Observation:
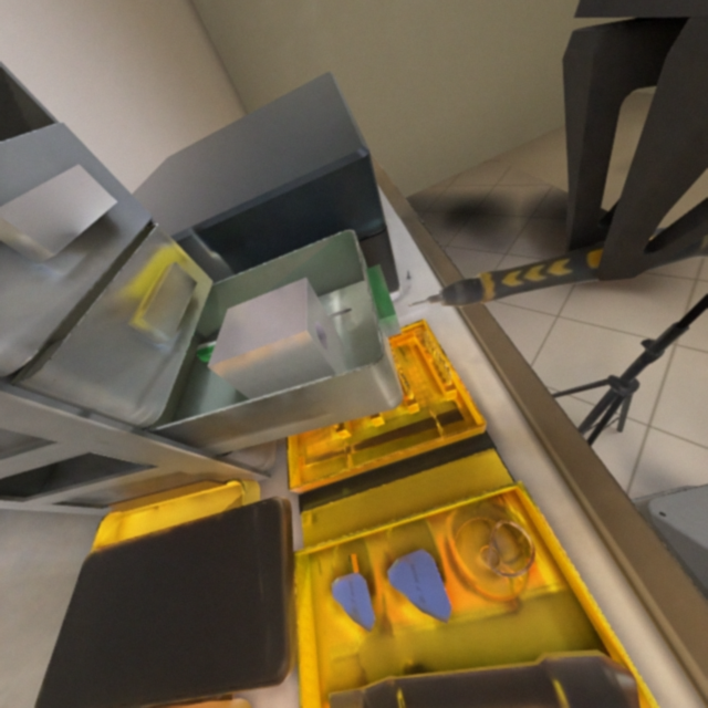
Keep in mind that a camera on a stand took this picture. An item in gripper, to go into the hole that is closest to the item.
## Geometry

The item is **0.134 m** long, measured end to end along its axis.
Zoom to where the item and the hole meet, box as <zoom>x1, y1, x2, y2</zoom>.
<zoom>260, 180, 540, 460</zoom>
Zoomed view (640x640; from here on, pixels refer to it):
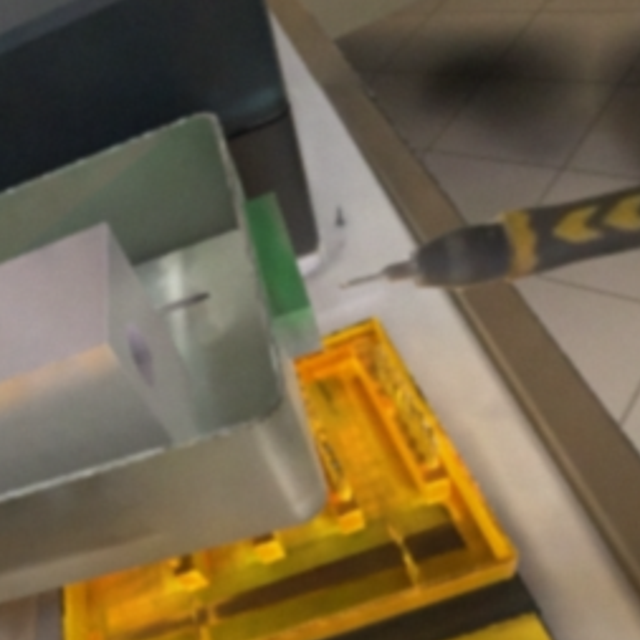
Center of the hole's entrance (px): (142, 356)
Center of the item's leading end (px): (340, 285)
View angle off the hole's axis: 75°
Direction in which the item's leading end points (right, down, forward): [-0.96, 0.18, 0.20]
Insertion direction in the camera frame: [-0.94, 0.32, 0.16]
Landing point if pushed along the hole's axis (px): (143, 356)
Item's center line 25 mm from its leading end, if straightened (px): (447, 247)
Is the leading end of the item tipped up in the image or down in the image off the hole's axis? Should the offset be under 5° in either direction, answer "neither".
Up
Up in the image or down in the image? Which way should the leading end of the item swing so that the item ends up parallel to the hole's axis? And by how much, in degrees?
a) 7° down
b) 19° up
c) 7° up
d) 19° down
a
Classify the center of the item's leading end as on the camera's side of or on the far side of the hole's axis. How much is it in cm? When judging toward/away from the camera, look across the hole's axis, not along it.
Hard to tell from this view: somewhere between 0.50 cm to the camera's side and 0.60 cm to the far side. I'd look again from closer, or from another side.
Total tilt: 8°
